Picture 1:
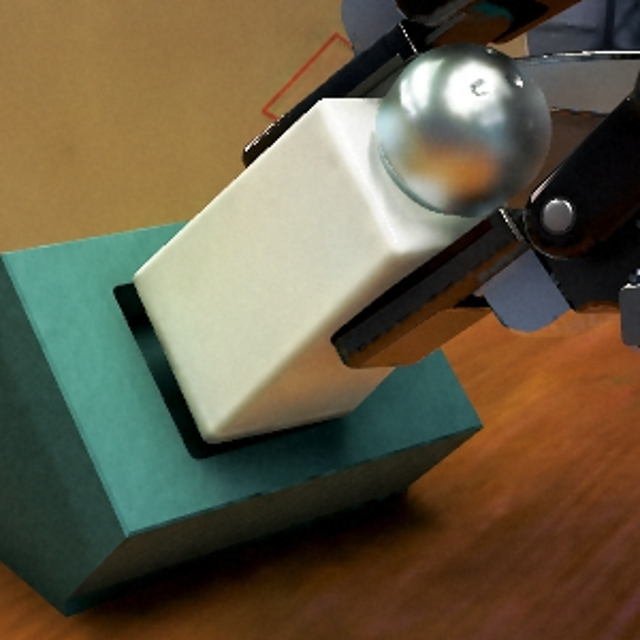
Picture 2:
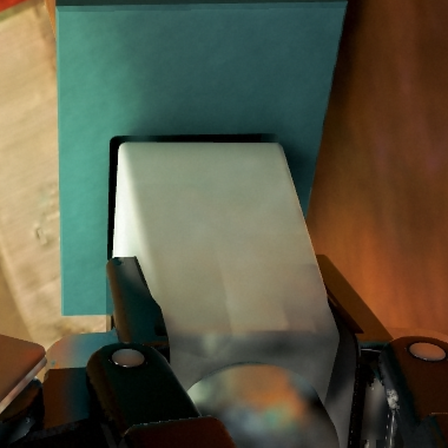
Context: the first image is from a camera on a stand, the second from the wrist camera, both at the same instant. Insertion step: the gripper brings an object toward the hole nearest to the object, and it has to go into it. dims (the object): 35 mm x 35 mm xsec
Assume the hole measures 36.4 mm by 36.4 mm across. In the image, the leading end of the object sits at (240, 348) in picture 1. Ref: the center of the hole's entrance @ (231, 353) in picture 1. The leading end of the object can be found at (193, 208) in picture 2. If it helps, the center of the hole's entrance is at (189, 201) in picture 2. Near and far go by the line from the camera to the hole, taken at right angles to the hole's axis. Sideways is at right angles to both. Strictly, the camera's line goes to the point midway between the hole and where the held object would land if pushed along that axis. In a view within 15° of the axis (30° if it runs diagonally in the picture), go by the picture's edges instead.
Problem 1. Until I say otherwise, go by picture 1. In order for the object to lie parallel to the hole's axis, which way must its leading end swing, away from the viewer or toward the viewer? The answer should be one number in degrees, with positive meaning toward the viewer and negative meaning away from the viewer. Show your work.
Leading end at (240, 348)
50 mm back along its center line: (398, 193)
If it were straight, that would be at (378, 194)
The difference has a component of 14.0 px away from the viewer
At about 4.17 px/mm, that's 14.0 / 4.17 = 3.4 mm
Its tail end leans asin(3.4 / 50) = 4° that way, so its leading end points toward the viewer
So: -4
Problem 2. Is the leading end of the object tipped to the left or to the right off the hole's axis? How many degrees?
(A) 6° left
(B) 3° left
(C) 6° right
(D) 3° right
B
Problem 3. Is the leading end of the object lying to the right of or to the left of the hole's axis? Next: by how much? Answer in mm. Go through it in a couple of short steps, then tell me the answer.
Leading end at (240, 348), hole at (231, 353)
Gap along the axis ≈ 2.7 mm
Pushed straight in, it lands at (234, 355)
Its miss has a component of 3.3 px to the right
Scale that way ≈ 5.4 px/mm
Offset = 3.3 / 5.4 = 0.6 mm
So: right, 0.6 mm
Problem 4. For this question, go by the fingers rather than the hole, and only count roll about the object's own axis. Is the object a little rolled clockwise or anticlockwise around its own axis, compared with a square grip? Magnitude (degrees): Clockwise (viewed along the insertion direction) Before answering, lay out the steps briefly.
Across its leading end, its midline runs from (203, 268) to (279, 432)
Square in the fingers, that would run from (201, 268) to (281, 431)
So it's rolled about 1° clockwise
So: clockwise, 1°
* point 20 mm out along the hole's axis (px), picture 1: (281, 297)
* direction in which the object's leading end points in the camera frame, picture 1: [-0.47, 0.51, 0.72]
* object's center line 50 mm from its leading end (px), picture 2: (234, 369)
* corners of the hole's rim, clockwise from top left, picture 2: (109, 135), (280, 133), (260, 260), (106, 263)
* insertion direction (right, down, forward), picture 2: [-0.01, -0.58, 0.81]
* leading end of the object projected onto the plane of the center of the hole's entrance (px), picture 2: (191, 200)
